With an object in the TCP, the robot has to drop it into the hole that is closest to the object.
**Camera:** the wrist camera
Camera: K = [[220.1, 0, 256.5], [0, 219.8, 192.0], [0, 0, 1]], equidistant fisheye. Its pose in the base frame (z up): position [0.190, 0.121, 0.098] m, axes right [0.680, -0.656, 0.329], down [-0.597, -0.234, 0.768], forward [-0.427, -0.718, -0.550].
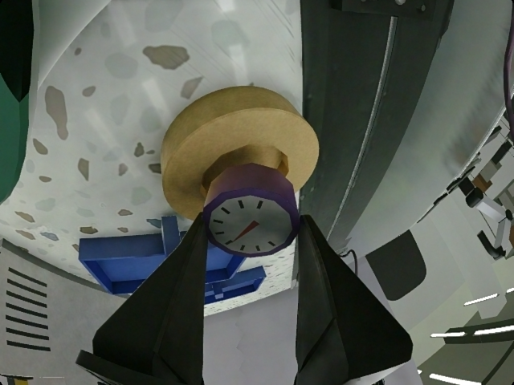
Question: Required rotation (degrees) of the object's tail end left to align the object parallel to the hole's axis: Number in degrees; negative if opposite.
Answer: -15

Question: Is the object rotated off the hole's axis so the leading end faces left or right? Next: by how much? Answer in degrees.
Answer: right, 15°

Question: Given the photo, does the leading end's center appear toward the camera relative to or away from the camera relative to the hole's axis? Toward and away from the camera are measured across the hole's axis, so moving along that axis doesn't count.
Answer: away

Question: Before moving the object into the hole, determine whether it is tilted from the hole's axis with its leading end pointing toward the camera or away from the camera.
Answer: away

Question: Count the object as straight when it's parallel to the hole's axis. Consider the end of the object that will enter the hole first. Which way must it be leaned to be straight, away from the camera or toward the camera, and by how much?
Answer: Toward the camera, 21°

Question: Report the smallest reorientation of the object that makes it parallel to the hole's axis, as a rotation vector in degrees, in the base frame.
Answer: [26, 2, 0]

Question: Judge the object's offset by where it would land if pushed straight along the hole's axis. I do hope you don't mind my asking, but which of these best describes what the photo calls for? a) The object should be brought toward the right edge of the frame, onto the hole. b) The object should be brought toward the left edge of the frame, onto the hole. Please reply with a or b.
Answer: a

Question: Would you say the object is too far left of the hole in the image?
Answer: Yes

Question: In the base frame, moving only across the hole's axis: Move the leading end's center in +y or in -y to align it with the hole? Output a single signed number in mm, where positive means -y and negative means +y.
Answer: -0.5

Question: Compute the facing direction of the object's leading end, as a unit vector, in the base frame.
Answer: [0.03, -0.44, -0.90]

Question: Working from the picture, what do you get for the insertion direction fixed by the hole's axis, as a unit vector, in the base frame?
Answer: [0.00, 0.00, -1.00]

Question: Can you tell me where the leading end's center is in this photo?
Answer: (251, 201)

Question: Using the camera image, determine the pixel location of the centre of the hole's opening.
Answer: (246, 180)

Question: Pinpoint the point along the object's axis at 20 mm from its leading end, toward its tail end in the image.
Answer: (250, 228)

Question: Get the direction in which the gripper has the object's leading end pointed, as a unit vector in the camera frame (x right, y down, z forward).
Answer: [0.01, -0.61, 0.80]

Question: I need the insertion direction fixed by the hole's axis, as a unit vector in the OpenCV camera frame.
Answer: [-0.33, -0.77, 0.55]

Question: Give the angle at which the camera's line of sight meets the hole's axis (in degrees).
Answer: 53°

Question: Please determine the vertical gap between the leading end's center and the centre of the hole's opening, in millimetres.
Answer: 13.0 mm

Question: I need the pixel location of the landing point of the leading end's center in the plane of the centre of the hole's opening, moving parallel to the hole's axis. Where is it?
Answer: (244, 183)

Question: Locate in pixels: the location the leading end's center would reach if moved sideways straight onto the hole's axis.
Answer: (253, 198)
